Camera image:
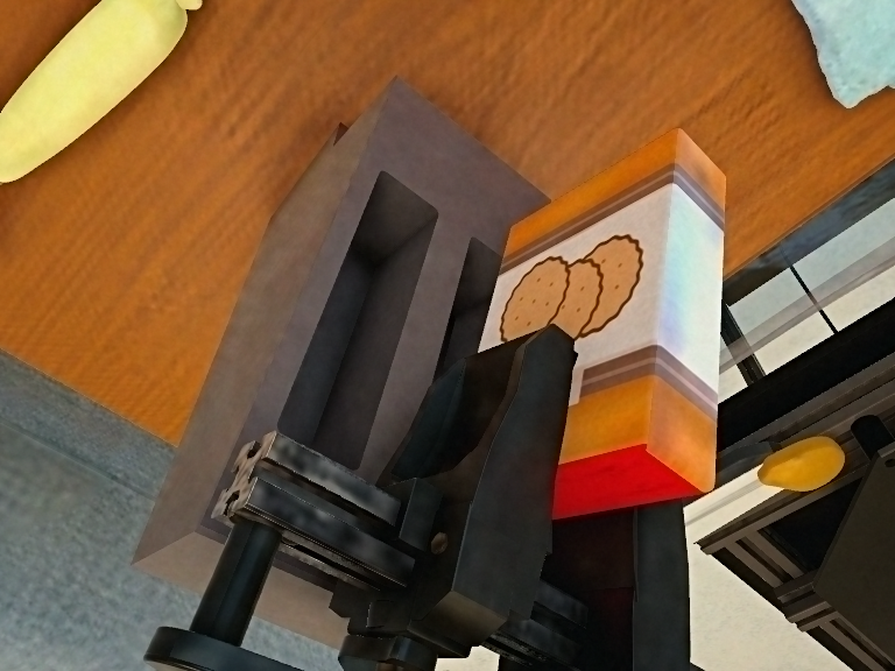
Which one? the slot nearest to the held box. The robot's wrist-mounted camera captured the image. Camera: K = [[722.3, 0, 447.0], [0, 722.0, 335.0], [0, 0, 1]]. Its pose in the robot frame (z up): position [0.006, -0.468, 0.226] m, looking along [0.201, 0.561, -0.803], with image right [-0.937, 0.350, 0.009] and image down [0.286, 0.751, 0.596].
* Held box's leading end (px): [505, 362]
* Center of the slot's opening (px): [471, 367]
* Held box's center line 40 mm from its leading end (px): [657, 299]
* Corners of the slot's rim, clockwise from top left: [471, 234], [523, 272], [472, 533], [401, 496]
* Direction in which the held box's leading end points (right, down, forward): [-0.63, 0.31, 0.71]
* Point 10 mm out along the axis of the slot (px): [500, 351]
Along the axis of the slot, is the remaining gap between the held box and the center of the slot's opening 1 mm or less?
No
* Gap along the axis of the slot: 8 mm
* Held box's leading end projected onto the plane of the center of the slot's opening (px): [482, 375]
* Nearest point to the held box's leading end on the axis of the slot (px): [495, 354]
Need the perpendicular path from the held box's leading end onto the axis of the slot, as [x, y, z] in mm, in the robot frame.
[1.5, -2.8, -0.3]
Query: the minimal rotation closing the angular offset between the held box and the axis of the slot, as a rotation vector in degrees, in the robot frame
[3, -2, 3]
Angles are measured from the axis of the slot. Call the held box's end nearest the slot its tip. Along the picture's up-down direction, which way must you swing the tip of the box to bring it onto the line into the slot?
Downward
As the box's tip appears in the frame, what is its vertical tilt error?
Tip tilted up
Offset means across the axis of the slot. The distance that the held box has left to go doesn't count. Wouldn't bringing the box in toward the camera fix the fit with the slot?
Yes
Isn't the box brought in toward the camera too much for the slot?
No
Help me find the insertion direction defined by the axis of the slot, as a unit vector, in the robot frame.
[0.81, 0.47, -0.34]
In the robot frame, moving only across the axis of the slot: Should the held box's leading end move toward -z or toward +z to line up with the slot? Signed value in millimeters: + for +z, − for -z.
0
